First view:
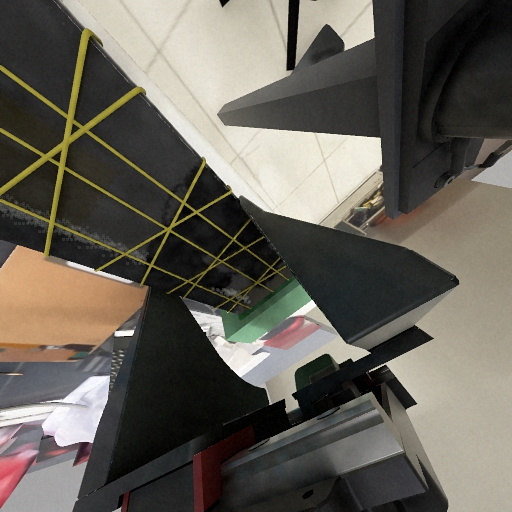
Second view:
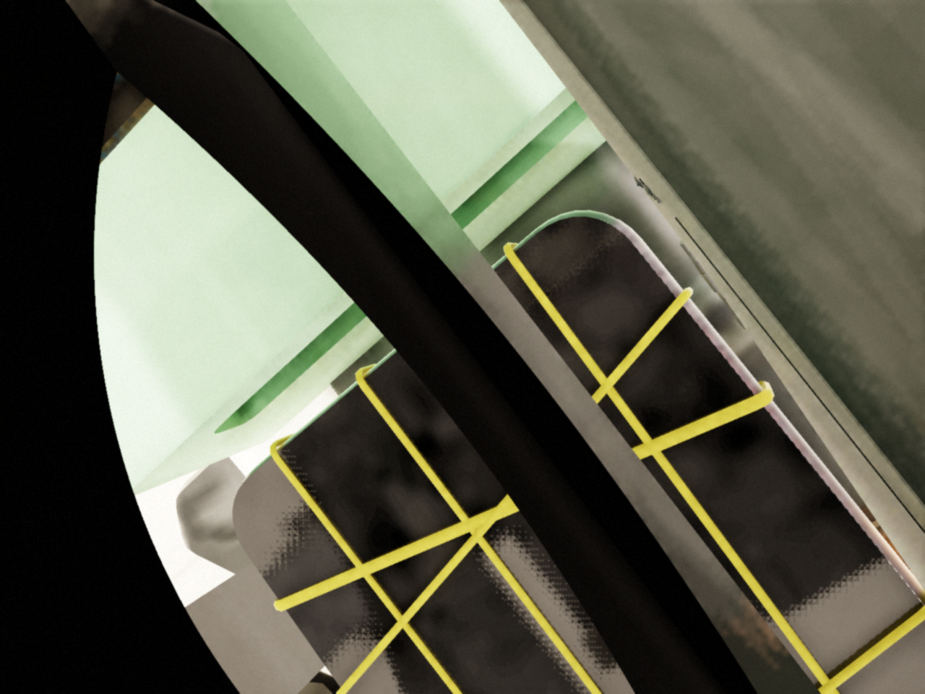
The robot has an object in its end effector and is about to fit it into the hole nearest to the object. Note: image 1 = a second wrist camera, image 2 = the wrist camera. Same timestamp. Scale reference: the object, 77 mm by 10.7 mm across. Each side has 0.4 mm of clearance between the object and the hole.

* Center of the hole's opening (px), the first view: (265, 295)
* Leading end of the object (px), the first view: (268, 290)
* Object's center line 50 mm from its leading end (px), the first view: (234, 270)
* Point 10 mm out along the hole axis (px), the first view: (260, 292)
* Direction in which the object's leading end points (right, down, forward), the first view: [0.57, 0.46, 0.68]
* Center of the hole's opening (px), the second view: (398, 275)
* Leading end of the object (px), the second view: (385, 350)
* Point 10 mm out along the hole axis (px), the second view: (439, 329)
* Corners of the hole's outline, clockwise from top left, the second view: (206, 437), (600, 76), (613, 93), (248, 422)
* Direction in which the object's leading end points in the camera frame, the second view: [-0.60, -0.79, 0.11]
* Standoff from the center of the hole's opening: 7.6 mm
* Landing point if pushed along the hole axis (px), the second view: (354, 309)
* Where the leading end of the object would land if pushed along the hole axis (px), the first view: (272, 293)

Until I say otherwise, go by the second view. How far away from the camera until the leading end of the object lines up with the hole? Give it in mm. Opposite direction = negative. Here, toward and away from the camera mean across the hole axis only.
-0.2

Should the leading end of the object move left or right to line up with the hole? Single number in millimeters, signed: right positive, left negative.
8.0

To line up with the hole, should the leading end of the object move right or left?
Right

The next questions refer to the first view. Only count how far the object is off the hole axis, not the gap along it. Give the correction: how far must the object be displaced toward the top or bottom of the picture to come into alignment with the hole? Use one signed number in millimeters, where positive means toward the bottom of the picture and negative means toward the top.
+5.3 mm

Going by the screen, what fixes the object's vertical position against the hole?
Bring it lower
